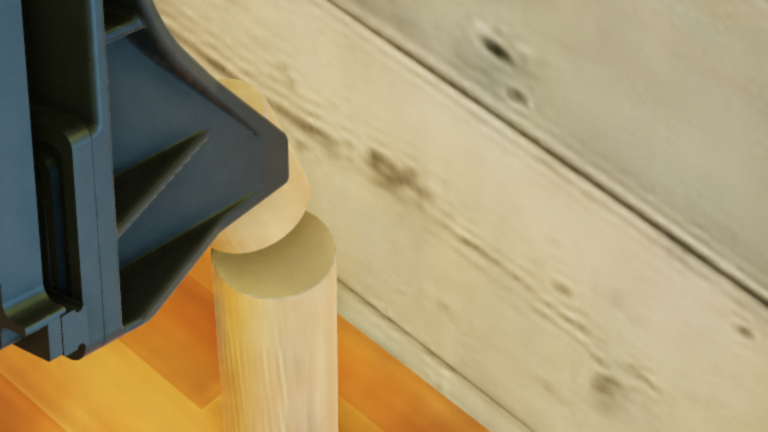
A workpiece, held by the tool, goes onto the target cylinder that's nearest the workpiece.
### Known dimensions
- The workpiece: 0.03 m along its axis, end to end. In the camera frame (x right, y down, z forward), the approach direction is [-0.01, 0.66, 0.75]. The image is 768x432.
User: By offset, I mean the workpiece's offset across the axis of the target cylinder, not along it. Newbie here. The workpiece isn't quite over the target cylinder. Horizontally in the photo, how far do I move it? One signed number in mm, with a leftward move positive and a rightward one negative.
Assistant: -4.6 mm
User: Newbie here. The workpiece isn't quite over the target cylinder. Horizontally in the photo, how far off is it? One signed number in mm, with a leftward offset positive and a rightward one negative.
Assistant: +4.6 mm
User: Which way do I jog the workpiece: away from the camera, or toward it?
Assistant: toward
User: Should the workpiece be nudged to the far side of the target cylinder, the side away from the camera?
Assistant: No
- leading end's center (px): (251, 203)
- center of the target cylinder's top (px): (273, 250)
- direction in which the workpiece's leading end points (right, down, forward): [0.29, 0.59, 0.75]
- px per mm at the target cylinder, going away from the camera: 3.2
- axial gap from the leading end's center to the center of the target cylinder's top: 9.4 mm
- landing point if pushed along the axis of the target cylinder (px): (252, 229)
